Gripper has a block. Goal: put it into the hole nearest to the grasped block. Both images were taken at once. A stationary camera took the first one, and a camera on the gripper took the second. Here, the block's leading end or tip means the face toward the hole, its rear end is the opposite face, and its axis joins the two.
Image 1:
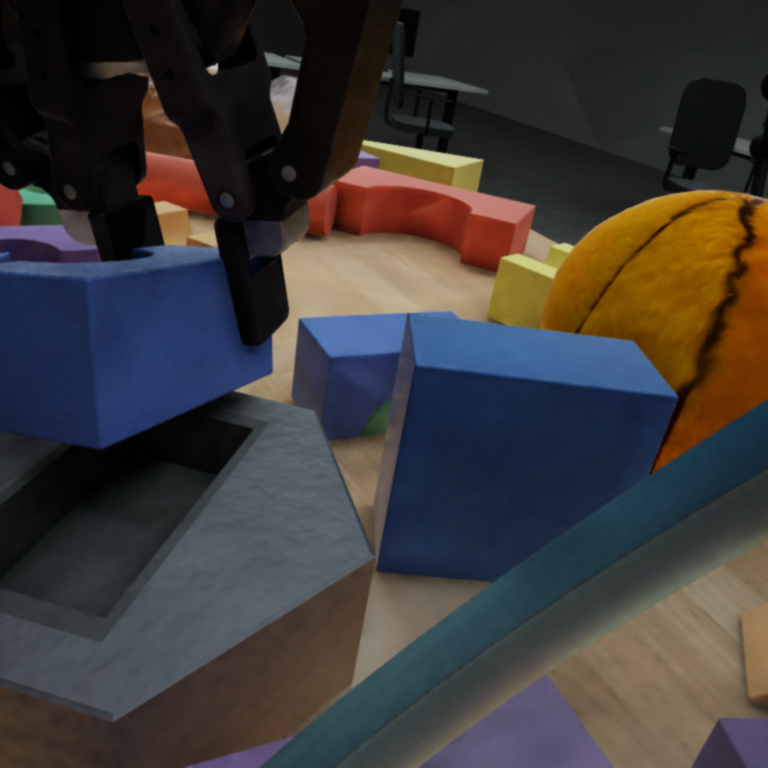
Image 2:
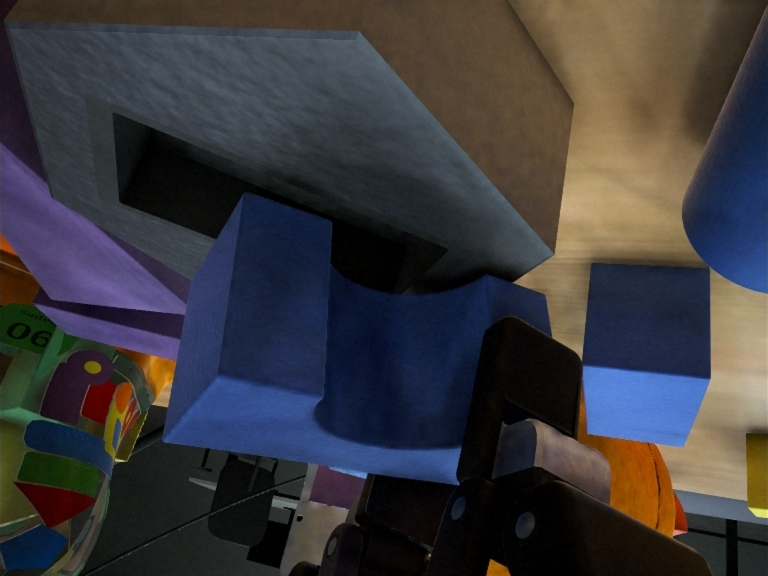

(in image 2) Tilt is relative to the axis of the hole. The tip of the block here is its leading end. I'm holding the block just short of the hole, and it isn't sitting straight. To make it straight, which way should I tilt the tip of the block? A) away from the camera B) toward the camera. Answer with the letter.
B
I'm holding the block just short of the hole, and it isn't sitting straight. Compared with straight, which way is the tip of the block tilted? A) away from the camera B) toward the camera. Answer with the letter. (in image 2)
A
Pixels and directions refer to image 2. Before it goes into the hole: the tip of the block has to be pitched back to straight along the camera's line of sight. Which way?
Toward the lens
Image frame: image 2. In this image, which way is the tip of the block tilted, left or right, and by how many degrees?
Left, 12 degrees
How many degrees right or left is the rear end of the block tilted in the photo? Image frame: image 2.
12° right.
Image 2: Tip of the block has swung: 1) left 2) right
1
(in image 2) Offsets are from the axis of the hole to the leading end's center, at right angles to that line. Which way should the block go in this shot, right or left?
It should go left.
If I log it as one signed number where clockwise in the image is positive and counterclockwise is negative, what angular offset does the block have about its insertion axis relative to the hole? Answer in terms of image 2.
9°
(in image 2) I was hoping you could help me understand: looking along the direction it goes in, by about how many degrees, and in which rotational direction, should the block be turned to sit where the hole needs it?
9° counterclockwise
